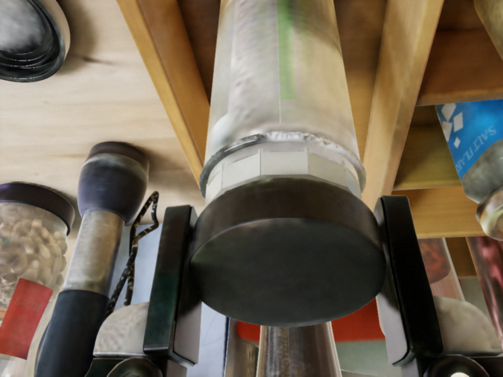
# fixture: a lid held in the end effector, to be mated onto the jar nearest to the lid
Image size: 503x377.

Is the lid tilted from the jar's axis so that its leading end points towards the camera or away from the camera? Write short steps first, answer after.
Leading end at (284, 243)
10 mm back along its center line: (286, 275)
If it were straight, that would be at (286, 278)
The difference has a component of 2.8 px towards the camera
At about 1.45 px/mm, that's 2.8 / 1.45 = 1.9 mm
Its rear end leans asin(1.9 / 10) = 11° that way, so its leading end points away from the camera
Final answer: away
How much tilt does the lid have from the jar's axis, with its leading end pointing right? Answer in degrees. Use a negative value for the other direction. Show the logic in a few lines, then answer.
Leading end at (284, 243)
10 mm back along its center line: (286, 275)
If it were straight, that would be at (286, 278)
The difference has a component of 0.3 px right
At about 3.9 px/mm, that's 0.3 / 3.9 = 0.1 mm
Its rear end leans asin(0.1 / 10) = 1° that way, so its leading end points left
Final answer: -1
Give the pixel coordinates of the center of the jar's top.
(282, 219)
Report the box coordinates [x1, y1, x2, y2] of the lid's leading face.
[193, 176, 379, 291]
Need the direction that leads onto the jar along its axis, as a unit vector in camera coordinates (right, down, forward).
[0.01, -0.83, 0.56]
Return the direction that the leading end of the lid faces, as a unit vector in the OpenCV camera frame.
[0.02, -0.71, 0.71]
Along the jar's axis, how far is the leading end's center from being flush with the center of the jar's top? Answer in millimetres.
7.3 mm
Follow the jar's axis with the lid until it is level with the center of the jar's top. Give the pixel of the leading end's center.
(284, 220)
